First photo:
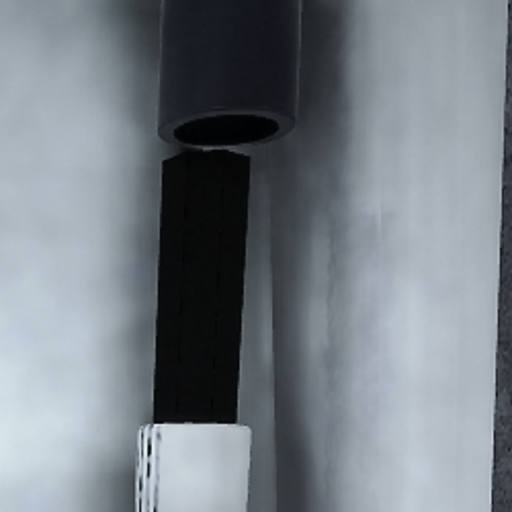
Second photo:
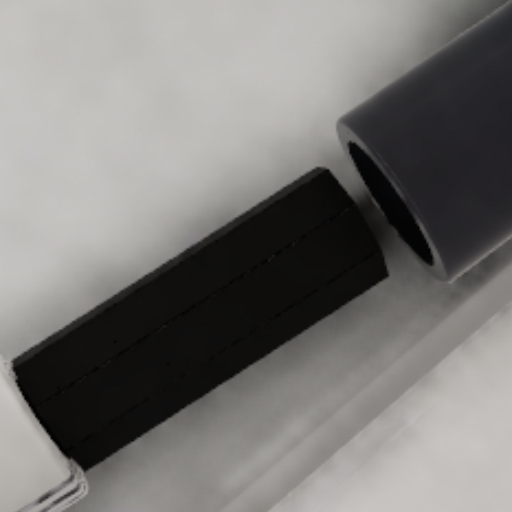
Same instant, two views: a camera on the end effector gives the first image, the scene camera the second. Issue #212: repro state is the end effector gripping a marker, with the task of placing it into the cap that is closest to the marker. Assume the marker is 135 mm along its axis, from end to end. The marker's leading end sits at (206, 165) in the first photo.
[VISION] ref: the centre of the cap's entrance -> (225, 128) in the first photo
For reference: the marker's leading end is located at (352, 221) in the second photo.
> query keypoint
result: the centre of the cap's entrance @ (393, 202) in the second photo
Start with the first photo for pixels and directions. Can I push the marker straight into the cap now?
No. Swing the marker's rear end 4 degrees away from the viewer, pivoting on its leading end. Shift the marker 3 mm to the right and 3 mm toward the viewer. Then guide it straight in.
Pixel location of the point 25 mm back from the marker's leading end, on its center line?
(198, 338)
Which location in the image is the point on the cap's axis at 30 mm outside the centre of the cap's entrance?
(217, 344)
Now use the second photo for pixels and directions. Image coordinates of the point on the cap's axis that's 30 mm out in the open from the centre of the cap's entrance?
(155, 372)
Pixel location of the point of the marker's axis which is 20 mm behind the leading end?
(192, 324)
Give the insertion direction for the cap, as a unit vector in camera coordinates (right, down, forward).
[0.81, -0.58, 0.00]
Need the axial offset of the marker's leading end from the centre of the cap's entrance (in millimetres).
4 mm
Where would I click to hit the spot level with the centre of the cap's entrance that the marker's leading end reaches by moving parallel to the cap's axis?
(385, 198)
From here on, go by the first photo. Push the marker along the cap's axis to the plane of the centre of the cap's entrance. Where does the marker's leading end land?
(207, 134)
